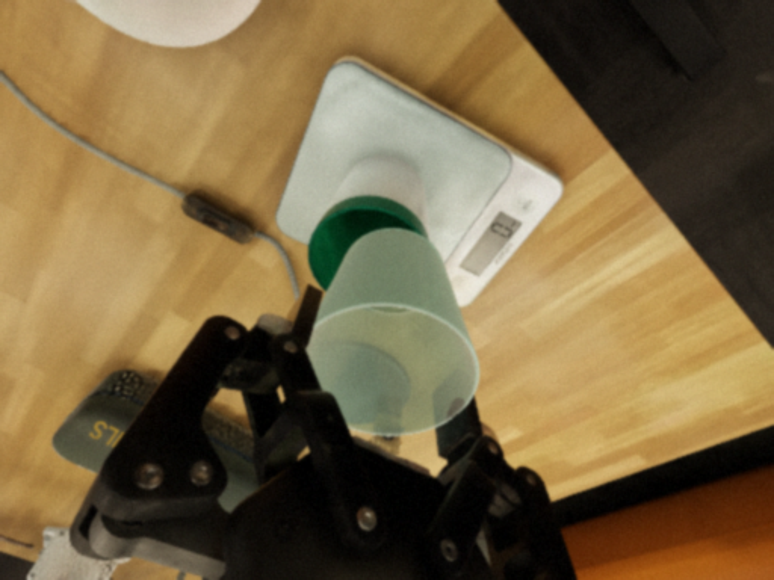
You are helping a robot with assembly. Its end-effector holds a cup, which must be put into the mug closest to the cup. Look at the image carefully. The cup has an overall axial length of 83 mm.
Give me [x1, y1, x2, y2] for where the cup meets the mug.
[170, 150, 510, 490]
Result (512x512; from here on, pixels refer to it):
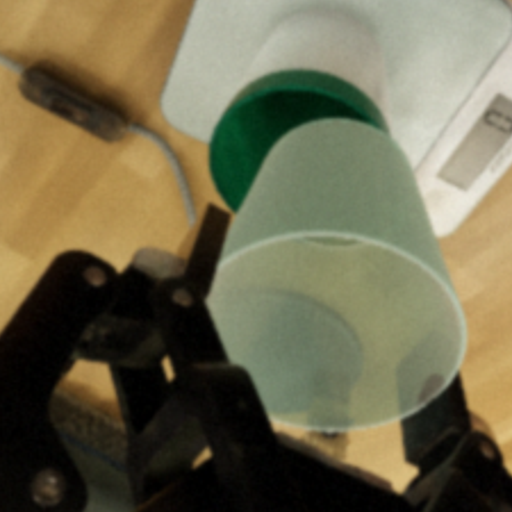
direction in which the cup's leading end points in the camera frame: [0.06, -0.56, 0.83]
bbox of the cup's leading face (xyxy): [262, 116, 414, 246]
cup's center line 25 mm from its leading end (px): [334, 223]
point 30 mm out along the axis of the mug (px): [289, 217]
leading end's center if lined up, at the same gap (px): [297, 184]
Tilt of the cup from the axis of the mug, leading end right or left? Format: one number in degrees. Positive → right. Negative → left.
-1
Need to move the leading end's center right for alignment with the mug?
no
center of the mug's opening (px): [300, 171]
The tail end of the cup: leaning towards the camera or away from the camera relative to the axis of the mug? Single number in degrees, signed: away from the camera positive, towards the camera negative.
-3
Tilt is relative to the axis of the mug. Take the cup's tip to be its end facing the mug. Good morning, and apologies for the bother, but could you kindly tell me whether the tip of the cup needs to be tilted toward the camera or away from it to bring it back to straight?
Toward
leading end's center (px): [337, 186]
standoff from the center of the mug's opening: 9.3 mm
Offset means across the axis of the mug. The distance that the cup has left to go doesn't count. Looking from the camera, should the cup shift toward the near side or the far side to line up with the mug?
Far side
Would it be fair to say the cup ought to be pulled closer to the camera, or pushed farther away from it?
pushed
